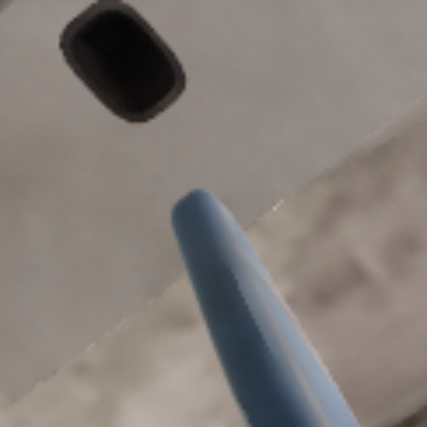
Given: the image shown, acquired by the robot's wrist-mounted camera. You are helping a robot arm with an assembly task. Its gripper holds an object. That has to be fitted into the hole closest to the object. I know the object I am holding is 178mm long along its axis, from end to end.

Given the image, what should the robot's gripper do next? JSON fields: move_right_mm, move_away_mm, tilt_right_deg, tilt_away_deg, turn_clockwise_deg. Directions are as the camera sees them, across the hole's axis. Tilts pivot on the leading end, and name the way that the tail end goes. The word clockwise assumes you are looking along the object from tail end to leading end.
{"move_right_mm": -0.2, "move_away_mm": -1.6, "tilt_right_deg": -1, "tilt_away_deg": -3, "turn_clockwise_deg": 0}
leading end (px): (191, 199)
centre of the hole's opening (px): (124, 62)
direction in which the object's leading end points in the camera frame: [-0.34, -0.75, 0.57]
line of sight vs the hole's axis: 34.0°
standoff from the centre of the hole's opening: 25.4 mm
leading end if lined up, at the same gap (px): (184, 189)
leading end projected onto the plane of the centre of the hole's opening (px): (130, 73)
